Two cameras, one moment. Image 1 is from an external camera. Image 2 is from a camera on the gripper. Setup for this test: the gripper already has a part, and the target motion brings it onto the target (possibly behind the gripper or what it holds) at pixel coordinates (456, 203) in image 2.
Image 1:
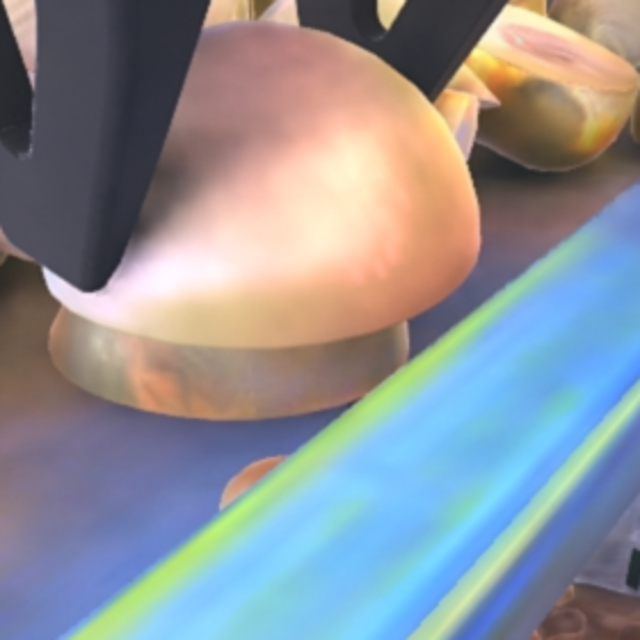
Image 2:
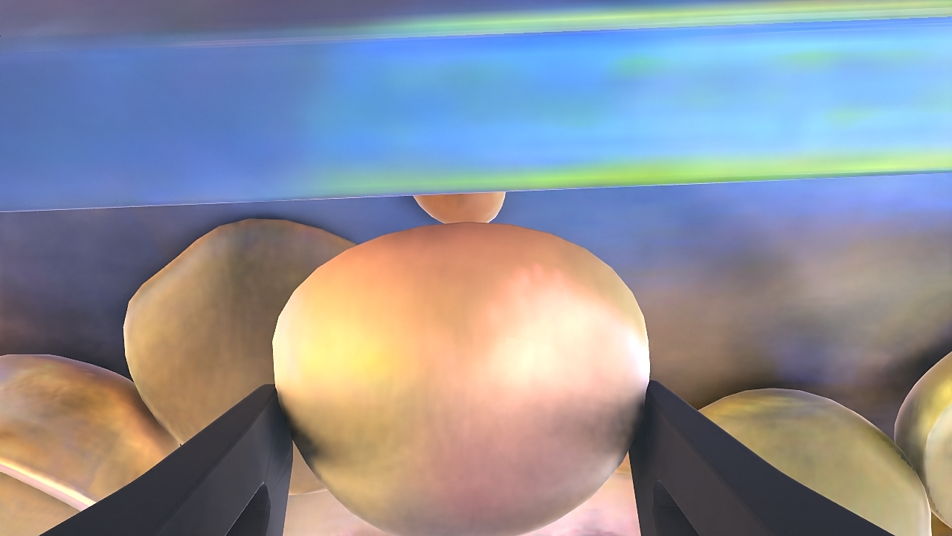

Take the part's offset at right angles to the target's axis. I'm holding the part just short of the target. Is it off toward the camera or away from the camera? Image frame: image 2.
It's off away from the camera.
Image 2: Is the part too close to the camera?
No.
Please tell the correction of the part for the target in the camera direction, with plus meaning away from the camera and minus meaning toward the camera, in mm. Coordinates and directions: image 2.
-1.5 mm
